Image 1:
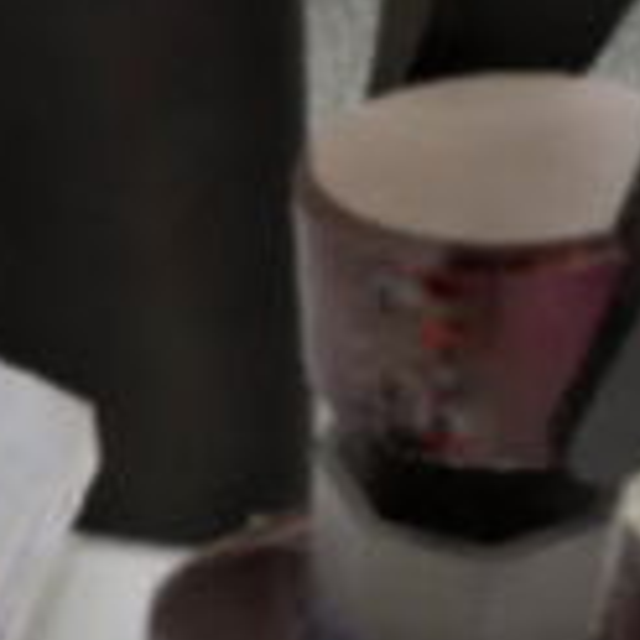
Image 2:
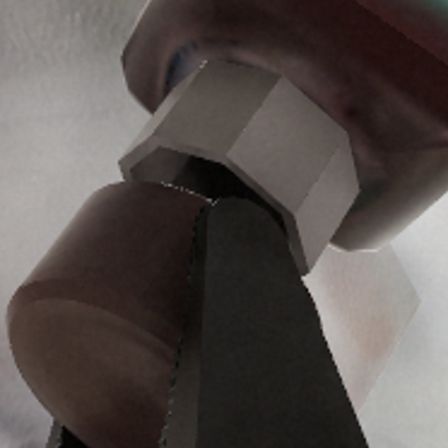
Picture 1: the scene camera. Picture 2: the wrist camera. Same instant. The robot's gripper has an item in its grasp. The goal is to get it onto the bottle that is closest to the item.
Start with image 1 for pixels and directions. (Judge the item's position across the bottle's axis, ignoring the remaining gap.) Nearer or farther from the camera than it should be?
farther
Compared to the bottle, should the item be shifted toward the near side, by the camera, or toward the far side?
Toward the near side, 1.6 mm.
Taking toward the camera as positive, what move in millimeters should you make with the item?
1.6 mm
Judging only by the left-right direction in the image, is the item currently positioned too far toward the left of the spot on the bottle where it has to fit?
No
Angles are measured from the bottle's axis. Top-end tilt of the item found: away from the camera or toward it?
The top end is tilted 5° away from the camera.
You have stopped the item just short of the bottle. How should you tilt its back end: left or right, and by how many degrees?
Right, 4°
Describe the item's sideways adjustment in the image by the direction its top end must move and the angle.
Right, 4°
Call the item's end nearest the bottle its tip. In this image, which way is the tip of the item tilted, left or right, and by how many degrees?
Right, 4 degrees
